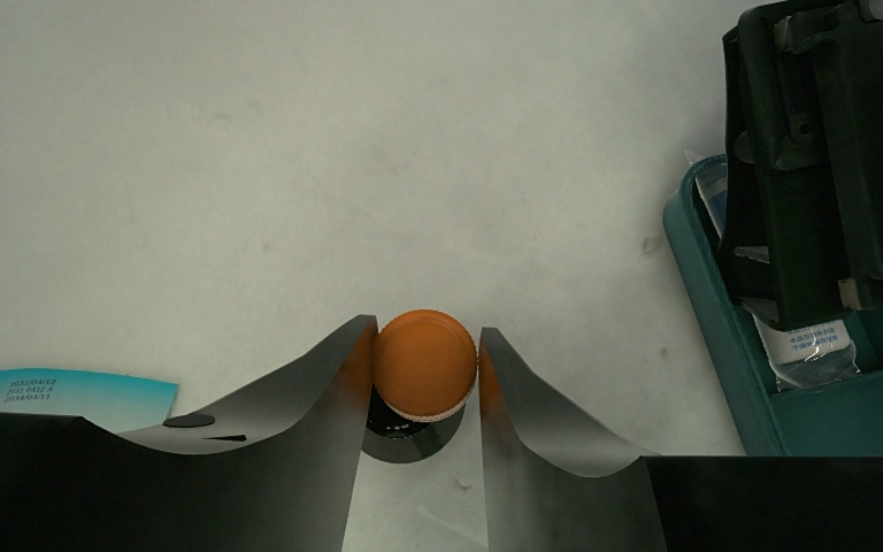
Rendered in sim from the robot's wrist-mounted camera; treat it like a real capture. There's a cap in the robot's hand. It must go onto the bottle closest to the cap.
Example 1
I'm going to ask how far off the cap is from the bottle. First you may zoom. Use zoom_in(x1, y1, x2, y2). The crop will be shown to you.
zoom_in(320, 220, 600, 500)
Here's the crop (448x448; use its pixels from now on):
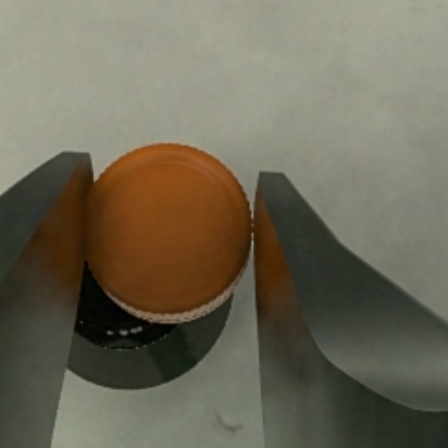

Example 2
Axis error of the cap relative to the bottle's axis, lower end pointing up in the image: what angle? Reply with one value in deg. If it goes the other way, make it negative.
0

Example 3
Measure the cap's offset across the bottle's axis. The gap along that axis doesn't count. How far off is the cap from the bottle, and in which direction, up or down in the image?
4.0 mm up

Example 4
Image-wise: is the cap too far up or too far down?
Too far up

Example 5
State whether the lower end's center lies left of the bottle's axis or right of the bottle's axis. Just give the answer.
right
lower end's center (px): [169, 239]
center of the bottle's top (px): [117, 263]
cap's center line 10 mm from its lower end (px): [167, 231]
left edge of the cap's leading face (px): [88, 239]
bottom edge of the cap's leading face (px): [168, 322]
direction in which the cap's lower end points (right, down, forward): [0.01, 0.30, 0.95]
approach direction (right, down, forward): [0.00, 0.30, 0.95]

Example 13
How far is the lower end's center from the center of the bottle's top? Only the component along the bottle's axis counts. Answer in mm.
Can't tell exactly from nearly end-on: roughly 0 to 9 mm. A look from the side would settle it.
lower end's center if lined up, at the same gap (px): [116, 262]
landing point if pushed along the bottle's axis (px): [170, 241]
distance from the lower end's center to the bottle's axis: 10.4 mm
